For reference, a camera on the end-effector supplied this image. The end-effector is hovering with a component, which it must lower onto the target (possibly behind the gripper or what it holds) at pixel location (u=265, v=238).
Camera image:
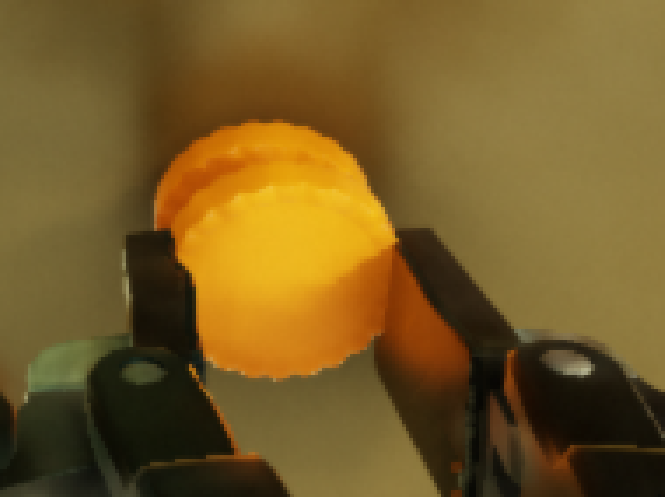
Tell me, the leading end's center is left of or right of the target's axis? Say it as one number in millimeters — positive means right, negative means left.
1
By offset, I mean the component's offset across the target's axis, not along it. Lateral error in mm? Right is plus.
1 mm
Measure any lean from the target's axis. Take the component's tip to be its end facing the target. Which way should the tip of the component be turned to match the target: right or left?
Right
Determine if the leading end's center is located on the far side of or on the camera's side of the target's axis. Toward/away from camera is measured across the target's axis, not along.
Camera's side
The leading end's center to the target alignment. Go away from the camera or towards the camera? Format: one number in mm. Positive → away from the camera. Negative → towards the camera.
2
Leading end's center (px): (277, 257)
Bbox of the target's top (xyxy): [156, 145, 378, 323]
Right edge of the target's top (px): (378, 227)
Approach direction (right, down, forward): [0.04, -0.49, 0.87]
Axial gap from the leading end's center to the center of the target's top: 7 mm
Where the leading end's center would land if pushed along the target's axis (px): (273, 225)
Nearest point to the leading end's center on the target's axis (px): (269, 270)
